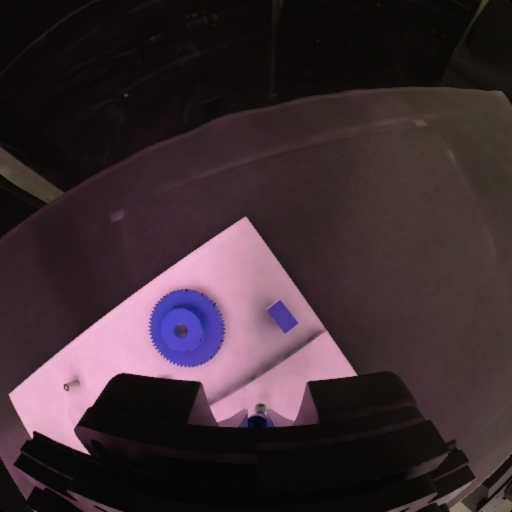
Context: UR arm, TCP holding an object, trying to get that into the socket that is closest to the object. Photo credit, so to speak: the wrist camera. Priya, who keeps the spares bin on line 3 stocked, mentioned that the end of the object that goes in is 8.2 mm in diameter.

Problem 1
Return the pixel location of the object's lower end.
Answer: (260, 416)

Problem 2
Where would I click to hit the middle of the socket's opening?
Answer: (260, 408)

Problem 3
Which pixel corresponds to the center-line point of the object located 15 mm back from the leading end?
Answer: (258, 421)

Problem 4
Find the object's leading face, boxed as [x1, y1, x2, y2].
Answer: [254, 411, 265, 421]

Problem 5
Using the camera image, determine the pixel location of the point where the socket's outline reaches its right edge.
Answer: (266, 408)

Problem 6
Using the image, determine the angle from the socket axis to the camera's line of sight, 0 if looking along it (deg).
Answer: 25

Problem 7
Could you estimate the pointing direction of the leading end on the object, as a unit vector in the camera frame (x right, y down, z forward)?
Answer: [0.09, 0.42, 0.90]

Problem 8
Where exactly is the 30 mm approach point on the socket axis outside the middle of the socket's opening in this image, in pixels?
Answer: (260, 426)

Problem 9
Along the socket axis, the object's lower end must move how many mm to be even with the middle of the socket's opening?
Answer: 19.6 mm

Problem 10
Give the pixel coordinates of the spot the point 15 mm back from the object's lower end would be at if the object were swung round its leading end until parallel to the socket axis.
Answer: (260, 426)

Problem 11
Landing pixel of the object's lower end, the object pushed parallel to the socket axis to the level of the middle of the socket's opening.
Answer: (259, 405)

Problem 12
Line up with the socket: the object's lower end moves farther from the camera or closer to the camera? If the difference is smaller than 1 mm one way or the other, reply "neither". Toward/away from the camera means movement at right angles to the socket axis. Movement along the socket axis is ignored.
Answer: Farther

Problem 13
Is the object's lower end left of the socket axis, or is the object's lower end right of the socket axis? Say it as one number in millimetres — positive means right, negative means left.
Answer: -0.5

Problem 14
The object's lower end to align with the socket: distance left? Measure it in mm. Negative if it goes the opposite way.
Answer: -0.5

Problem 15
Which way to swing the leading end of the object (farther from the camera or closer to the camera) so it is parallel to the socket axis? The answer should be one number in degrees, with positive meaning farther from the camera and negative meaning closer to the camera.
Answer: -15

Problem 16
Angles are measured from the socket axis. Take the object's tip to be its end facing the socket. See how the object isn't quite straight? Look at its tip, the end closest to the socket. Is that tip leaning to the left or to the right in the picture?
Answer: Right

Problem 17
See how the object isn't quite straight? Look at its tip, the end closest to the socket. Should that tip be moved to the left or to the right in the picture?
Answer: Left

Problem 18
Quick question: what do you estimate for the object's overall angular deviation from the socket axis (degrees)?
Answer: 15
